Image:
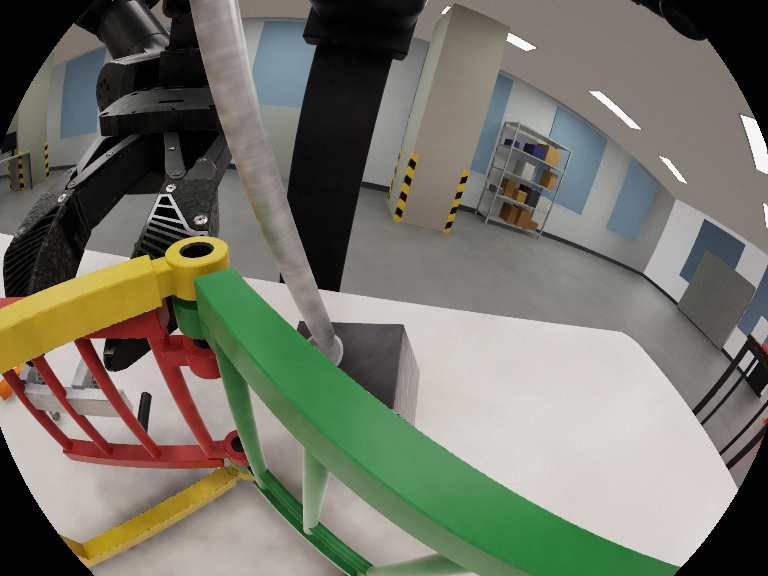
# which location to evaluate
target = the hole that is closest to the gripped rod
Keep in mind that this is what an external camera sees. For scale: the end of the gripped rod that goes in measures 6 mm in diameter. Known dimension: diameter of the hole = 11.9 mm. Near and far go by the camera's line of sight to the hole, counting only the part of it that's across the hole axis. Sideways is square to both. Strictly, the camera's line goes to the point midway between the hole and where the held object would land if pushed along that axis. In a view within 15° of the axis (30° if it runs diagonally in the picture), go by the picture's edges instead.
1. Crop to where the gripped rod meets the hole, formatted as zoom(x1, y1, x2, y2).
zoom(250, 270, 390, 410)
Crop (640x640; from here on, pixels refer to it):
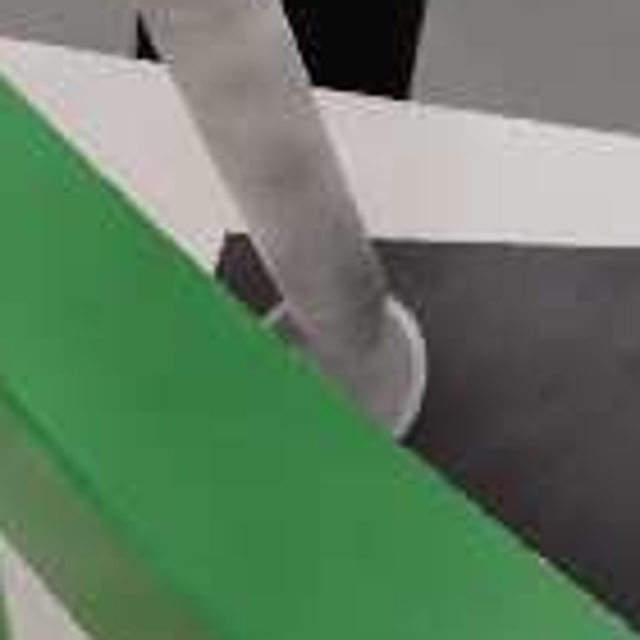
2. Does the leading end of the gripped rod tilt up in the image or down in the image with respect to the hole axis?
down
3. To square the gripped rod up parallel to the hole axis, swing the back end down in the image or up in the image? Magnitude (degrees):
down, 10°
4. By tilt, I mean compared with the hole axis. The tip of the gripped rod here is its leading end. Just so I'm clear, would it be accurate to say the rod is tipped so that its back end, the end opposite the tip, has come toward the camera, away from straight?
Yes
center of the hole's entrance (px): [325, 379]
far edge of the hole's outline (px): [271, 324]
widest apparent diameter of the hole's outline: 186 px
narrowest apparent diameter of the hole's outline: 159 px
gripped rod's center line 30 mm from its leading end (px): [210, 5]
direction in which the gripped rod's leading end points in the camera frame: [0.06, 0.64, 0.77]
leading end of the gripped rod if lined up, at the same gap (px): [319, 373]
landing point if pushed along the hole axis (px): [362, 341]
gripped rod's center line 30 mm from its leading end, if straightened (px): [107, 60]
